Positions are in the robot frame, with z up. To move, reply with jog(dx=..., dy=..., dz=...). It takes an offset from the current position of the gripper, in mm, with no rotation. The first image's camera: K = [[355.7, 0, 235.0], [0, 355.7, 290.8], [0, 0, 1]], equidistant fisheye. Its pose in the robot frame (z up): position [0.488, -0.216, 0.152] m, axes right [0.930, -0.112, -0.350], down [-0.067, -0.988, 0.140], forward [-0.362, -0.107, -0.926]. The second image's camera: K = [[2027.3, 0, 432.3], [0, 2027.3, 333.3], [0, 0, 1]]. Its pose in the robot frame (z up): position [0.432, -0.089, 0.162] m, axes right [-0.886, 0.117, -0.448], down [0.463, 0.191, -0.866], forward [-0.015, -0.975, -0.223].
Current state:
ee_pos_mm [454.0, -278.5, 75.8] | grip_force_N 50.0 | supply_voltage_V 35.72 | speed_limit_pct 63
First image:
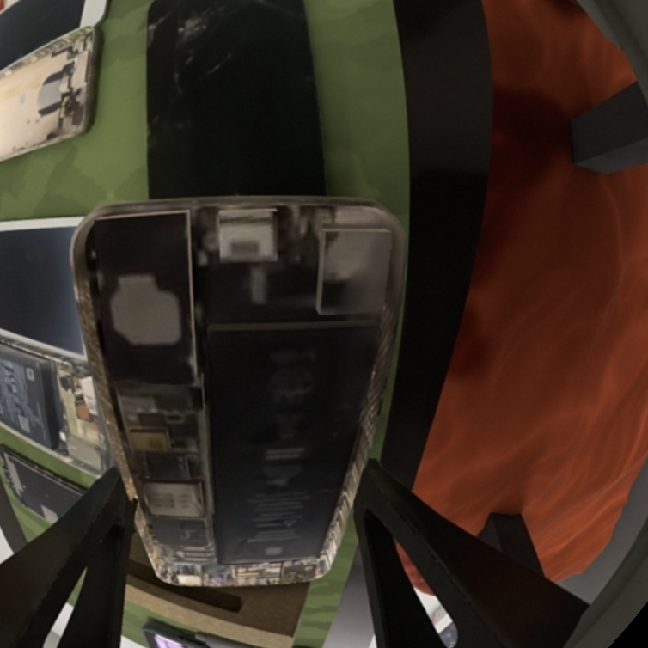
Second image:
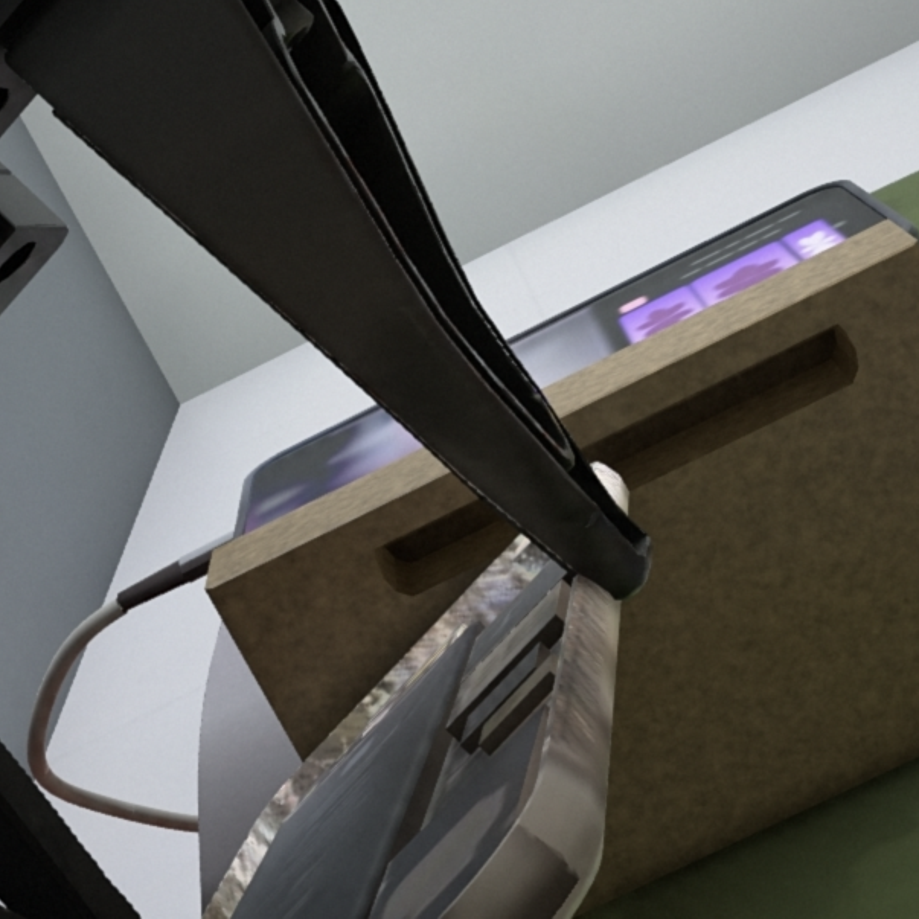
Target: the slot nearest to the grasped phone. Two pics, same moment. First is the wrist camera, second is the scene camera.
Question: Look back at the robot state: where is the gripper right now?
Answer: [454.0, -278.5, 75.8]

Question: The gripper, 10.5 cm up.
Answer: jog(dx=0.0, dy=0.0, dz=105.0)
